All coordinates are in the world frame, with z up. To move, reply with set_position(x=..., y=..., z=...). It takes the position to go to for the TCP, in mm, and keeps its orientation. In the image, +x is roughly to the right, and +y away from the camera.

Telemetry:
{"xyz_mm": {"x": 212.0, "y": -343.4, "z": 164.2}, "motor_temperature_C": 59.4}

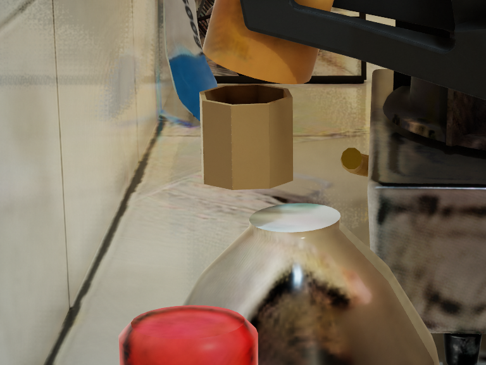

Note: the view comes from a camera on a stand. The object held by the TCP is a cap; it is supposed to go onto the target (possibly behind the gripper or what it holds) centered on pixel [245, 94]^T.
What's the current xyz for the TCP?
{"x": 212.0, "y": -343.4, "z": 164.2}
